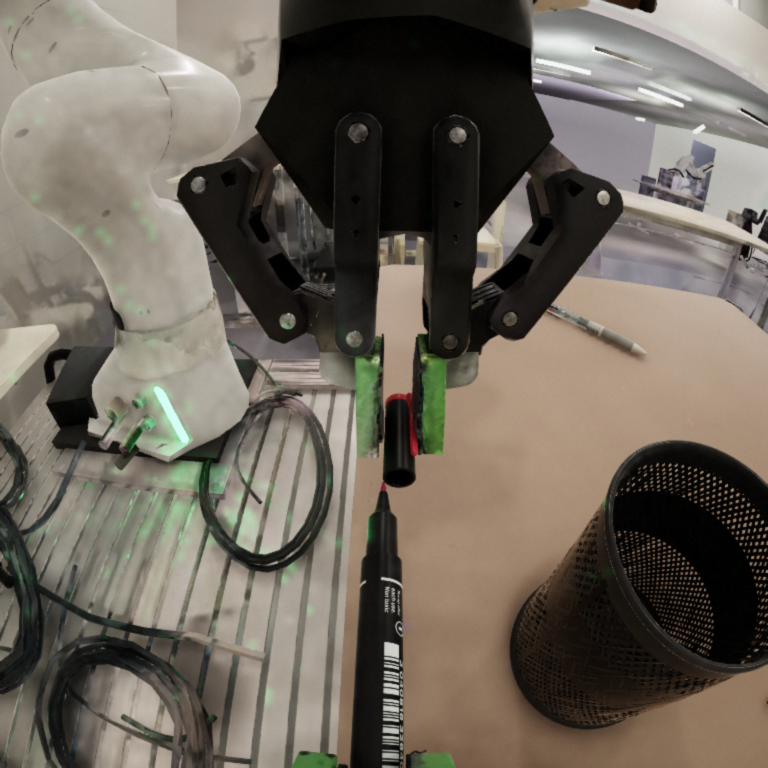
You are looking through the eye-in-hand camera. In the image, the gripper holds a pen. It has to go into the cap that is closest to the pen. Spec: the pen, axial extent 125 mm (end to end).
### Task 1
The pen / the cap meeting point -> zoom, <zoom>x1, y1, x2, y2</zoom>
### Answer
<zoom>330, 430, 440, 540</zoom>
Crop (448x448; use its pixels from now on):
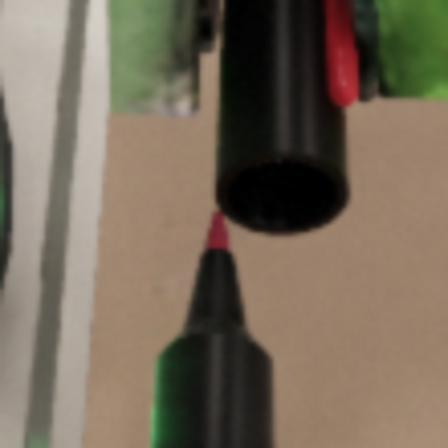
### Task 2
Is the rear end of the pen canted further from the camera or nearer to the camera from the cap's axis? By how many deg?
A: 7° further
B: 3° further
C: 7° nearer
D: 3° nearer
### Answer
C
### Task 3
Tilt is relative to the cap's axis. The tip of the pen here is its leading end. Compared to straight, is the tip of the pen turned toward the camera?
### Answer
No
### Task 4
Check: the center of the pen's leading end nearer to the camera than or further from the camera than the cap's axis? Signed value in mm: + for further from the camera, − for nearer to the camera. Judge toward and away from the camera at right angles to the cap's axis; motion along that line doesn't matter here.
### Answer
0
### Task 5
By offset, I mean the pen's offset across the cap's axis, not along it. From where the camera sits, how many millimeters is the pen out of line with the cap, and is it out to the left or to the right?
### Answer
5 mm, to the left
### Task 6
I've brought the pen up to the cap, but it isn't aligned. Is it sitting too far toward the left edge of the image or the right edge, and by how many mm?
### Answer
The left edge, 5 mm
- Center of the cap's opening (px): (282, 195)
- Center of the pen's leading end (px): (218, 213)
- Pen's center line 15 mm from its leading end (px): (215, 359)
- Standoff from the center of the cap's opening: 2 mm
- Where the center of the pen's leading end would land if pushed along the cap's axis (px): (218, 191)
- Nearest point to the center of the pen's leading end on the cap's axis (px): (282, 217)
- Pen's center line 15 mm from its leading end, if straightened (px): (213, 373)
